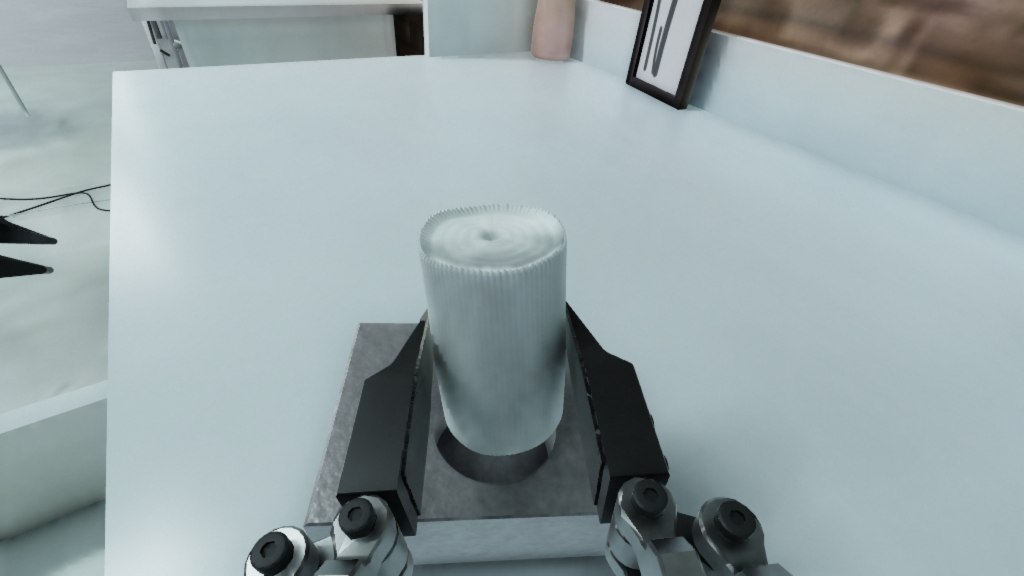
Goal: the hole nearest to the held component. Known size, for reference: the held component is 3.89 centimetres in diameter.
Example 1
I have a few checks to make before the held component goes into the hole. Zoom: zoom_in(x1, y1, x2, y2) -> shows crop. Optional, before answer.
zoom_in(380, 120, 800, 540)
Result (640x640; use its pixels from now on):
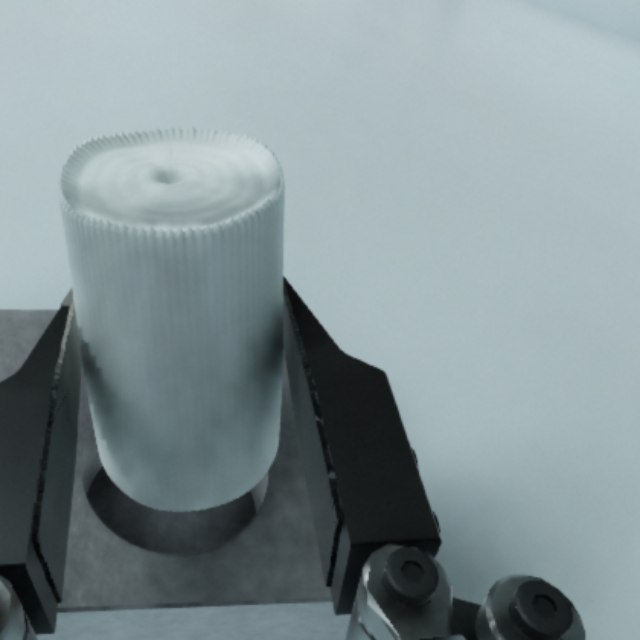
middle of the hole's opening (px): (175, 462)
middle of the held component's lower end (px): (188, 438)
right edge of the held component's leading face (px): (278, 440)
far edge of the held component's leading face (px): (195, 375)
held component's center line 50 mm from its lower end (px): (174, 237)
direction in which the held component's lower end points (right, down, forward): [0.04, 0.83, 0.55]
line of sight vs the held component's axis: 42°
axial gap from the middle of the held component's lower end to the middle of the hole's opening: 8.0 mm
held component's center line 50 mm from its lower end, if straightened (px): (210, 255)
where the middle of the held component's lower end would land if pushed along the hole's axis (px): (185, 460)

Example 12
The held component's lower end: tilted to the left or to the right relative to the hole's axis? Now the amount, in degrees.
right, 7°

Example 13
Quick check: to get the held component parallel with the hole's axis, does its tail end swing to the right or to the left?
right

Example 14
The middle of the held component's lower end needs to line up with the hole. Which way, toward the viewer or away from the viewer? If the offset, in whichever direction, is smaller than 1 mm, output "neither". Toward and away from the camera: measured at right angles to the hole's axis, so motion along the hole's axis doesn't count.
neither

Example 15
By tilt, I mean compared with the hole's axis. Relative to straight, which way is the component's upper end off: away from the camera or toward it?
Its upper end is off away from the camera.

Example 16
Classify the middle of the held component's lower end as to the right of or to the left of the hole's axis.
right
